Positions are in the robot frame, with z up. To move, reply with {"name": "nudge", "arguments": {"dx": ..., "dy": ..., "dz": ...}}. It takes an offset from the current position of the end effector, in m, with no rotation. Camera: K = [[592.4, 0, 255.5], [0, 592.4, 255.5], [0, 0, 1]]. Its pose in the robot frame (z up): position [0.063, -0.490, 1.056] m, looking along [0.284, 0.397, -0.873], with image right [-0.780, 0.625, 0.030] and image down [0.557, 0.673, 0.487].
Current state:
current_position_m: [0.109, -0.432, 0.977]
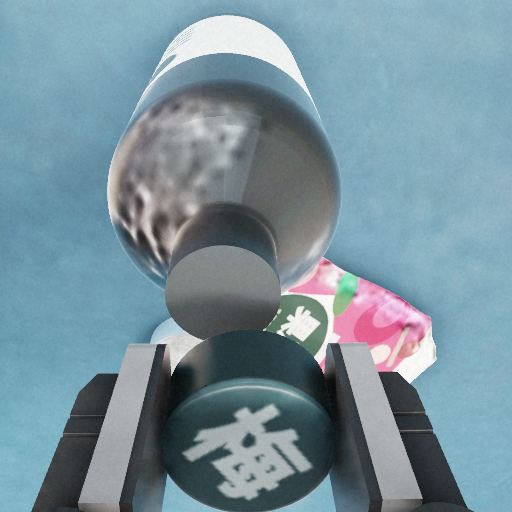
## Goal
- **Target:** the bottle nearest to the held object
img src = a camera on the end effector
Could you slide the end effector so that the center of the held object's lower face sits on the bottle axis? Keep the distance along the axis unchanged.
{"name": "nudge", "arguments": {"dx": -0.003, "dy": -0.011, "dz": 0.000}}
